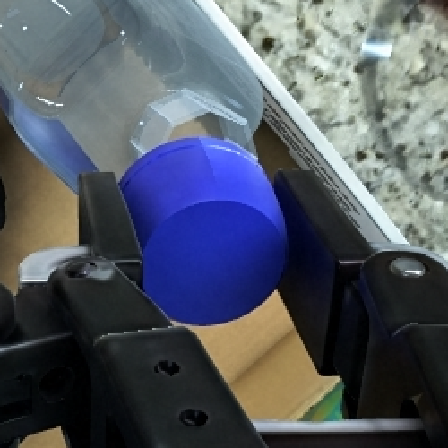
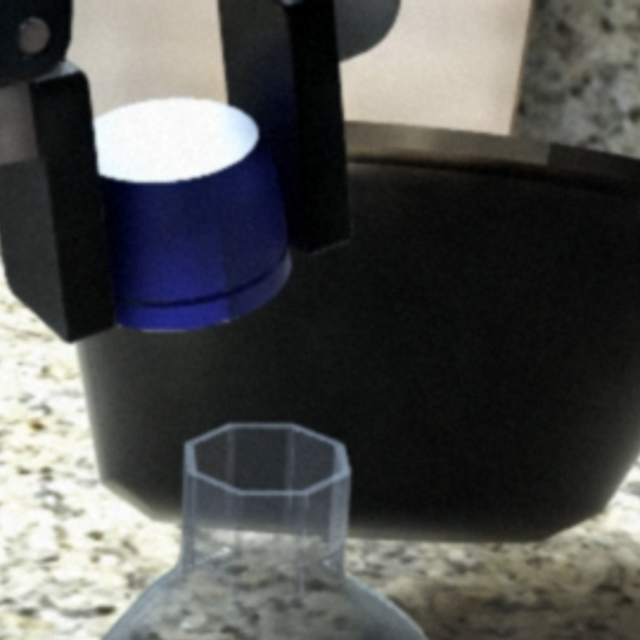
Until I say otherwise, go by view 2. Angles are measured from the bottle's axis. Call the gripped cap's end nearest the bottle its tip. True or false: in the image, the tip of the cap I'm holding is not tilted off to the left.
True
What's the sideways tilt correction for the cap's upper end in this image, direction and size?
Right, 6°
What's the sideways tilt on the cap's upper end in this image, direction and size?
Left, 6°
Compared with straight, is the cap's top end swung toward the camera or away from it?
The top end is swung toward the camera.
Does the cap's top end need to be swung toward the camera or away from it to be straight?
The top end needs to be swung away from the camera.
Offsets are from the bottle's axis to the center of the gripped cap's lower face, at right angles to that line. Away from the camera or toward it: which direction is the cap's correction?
Away from the camera.
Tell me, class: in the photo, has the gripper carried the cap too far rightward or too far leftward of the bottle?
It has carried it too far leftward.
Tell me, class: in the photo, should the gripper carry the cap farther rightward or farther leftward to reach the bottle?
It should carry it farther rightward.
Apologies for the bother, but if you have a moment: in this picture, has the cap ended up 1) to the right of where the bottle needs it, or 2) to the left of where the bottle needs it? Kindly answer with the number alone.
2
